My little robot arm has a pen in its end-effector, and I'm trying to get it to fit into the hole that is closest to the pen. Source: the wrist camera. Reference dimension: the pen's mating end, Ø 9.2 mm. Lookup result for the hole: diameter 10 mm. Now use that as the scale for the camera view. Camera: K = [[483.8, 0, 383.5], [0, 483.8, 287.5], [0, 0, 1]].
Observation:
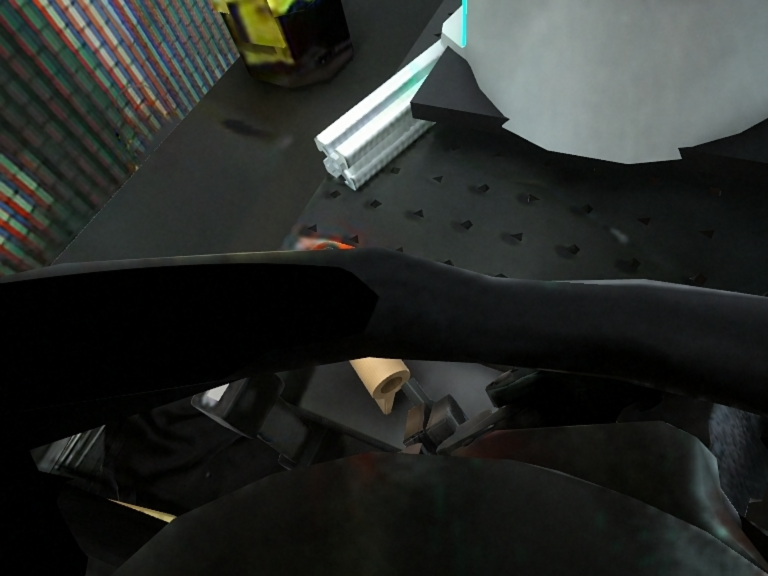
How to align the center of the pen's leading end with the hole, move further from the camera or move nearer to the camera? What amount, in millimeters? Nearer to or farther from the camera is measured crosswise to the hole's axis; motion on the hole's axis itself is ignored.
7.5 mm further
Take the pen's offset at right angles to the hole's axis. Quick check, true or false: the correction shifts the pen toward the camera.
False
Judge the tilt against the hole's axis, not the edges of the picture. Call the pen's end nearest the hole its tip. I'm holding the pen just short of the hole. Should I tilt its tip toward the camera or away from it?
Away from the camera.
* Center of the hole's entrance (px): [391, 385]
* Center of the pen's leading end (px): [407, 382]
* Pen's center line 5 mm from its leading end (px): [415, 393]
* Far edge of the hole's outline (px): [394, 389]
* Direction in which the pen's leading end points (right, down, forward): [-0.59, -0.74, 0.33]
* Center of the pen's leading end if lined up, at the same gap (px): [399, 396]
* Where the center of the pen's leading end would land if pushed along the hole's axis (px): [398, 370]
